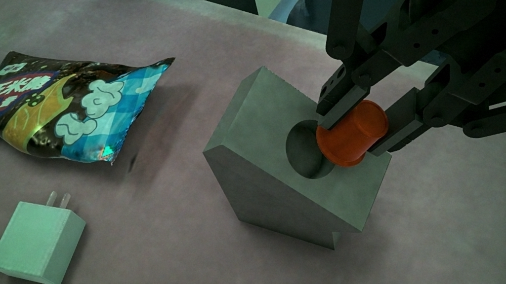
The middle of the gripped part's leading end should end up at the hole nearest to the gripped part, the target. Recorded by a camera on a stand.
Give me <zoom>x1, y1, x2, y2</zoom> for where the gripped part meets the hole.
<zoom>250, 50, 420, 220</zoom>
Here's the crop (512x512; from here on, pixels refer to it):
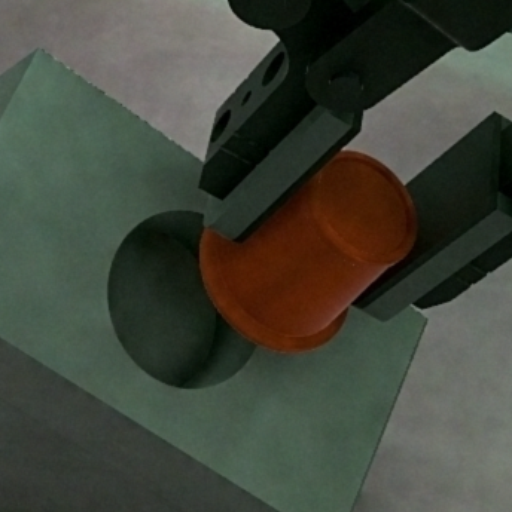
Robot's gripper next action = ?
Swing the gripped part's rear end 15 degrees toward the bottom of the picture and 4 degrees nearer to the camera, pivoting on its leading end. Move the gripped part 15.3 mm nearer to the camera. Then push it straight in.
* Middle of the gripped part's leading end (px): (272, 275)
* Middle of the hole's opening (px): (188, 298)
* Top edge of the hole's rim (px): (164, 211)
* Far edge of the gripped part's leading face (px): (335, 260)
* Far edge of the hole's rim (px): (261, 279)
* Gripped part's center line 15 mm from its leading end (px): (318, 240)
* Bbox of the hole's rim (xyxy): [107, 210, 264, 389]
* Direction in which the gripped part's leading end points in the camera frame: [-0.38, 0.41, 0.83]
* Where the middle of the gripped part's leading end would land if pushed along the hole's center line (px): (255, 280)
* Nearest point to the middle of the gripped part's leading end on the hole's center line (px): (203, 294)
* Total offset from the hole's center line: 15.3 mm
